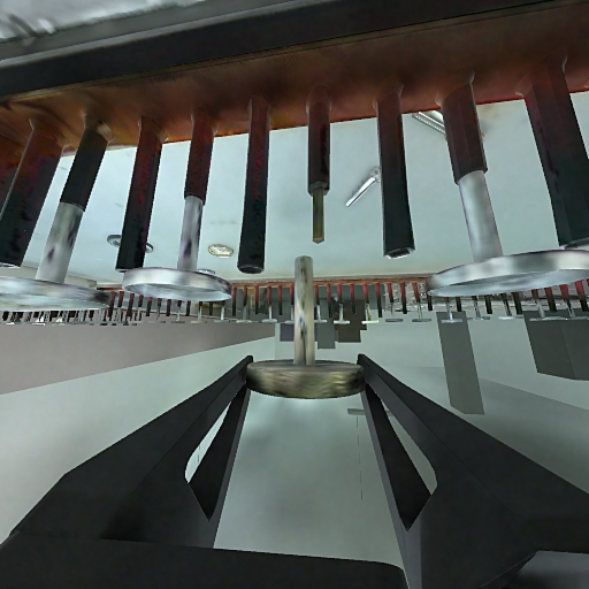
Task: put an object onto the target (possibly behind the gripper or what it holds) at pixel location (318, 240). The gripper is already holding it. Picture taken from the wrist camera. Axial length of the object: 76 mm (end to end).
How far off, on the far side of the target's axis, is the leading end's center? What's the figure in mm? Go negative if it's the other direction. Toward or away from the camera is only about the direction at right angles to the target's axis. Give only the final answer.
+1
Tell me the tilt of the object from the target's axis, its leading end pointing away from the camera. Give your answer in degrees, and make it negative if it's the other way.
+5
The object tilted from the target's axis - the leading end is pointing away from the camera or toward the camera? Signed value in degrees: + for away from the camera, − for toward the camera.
+5
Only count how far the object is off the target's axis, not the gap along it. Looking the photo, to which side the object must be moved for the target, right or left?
Right
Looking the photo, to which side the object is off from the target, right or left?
Left
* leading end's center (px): (303, 260)
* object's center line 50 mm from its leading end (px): (304, 334)
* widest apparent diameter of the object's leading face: 18 px
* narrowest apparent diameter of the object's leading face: 8 px
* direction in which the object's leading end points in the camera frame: [0.01, -0.96, 0.27]
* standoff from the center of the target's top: 13 mm
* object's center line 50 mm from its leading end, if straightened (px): (305, 334)
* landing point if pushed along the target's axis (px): (303, 242)
